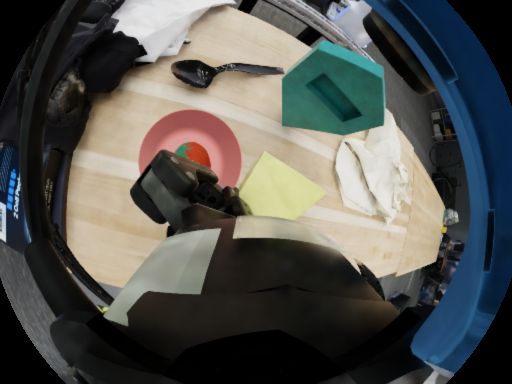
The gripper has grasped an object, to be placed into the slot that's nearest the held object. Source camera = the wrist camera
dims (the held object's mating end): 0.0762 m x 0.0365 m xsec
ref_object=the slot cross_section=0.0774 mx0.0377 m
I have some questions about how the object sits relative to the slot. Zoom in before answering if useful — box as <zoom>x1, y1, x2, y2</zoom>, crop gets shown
<zoom>200, 0, 460, 260</zoom>
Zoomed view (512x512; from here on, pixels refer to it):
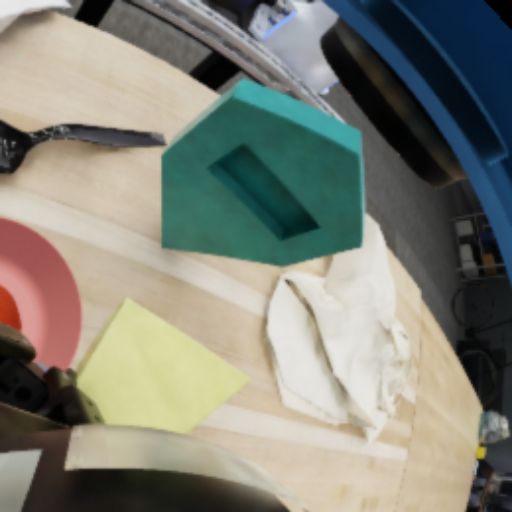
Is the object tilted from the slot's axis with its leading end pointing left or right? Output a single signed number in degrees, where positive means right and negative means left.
0
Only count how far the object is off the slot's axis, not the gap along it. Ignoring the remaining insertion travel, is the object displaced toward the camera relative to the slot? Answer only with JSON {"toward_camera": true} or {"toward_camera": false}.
{"toward_camera": false}
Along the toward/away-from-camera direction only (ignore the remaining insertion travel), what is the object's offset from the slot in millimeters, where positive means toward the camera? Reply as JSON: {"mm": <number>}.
{"mm": -4.0}
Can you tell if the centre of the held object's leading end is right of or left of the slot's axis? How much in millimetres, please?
12.6 mm left
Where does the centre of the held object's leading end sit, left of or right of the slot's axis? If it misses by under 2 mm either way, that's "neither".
left
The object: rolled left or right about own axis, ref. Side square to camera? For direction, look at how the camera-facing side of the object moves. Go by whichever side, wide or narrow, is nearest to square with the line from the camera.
right
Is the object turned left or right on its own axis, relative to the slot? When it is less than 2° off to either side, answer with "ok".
left
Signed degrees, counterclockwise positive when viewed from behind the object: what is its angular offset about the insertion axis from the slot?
+11
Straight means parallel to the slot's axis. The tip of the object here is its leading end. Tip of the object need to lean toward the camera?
Yes
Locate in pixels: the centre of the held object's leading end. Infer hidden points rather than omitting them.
(177, 346)
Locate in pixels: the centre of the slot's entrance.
(264, 196)
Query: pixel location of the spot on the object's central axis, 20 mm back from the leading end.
(162, 379)
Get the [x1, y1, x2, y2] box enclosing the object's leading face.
[106, 297, 251, 385]
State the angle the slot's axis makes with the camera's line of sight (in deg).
44
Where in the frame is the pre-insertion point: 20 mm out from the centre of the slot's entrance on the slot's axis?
(257, 216)
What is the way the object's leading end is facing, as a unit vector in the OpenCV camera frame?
[0.45, -0.86, 0.22]
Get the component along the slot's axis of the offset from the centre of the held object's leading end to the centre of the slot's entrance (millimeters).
121.7
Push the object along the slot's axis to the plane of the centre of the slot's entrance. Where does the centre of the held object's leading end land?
(245, 192)
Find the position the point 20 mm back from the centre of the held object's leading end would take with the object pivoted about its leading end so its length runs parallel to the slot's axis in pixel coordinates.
(161, 380)
